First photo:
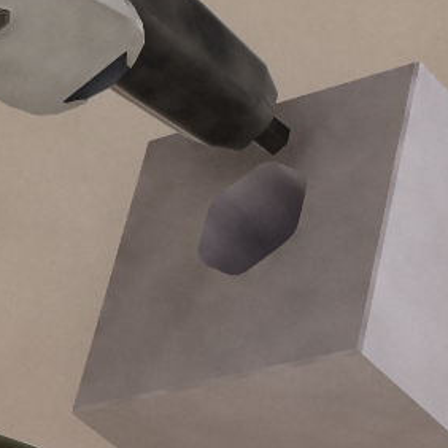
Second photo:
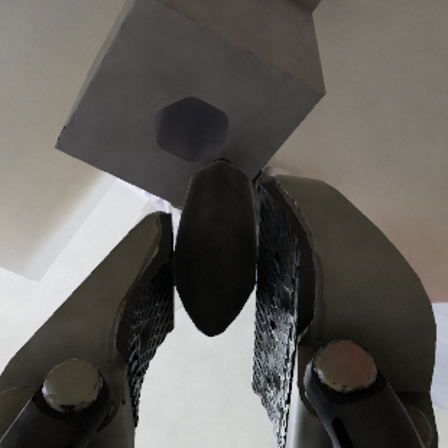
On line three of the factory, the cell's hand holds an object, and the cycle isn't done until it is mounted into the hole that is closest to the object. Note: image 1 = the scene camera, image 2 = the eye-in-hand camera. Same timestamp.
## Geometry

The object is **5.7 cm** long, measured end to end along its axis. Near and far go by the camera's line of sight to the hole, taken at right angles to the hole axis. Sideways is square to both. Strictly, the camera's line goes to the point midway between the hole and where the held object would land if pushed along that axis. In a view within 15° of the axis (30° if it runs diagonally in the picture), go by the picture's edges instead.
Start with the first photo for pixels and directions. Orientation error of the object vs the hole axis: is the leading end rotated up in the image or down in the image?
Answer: Up
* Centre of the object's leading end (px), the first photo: (276, 139)
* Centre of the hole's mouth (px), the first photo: (251, 217)
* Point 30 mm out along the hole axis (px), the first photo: (129, 105)
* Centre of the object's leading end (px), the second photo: (222, 166)
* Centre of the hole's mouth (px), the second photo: (192, 130)
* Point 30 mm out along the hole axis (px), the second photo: (180, 207)
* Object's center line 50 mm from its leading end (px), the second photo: (212, 304)
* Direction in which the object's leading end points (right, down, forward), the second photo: [0.05, -0.51, 0.86]
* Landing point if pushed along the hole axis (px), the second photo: (222, 160)
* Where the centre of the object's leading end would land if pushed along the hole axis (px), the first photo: (287, 149)

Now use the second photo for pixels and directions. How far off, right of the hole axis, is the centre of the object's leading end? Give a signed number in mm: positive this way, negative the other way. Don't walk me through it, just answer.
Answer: 9

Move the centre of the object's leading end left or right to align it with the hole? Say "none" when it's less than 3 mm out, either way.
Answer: Left

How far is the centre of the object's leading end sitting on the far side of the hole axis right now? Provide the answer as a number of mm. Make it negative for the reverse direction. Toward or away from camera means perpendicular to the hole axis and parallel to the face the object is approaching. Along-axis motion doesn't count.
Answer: 9

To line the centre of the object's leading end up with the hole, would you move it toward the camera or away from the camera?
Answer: Toward
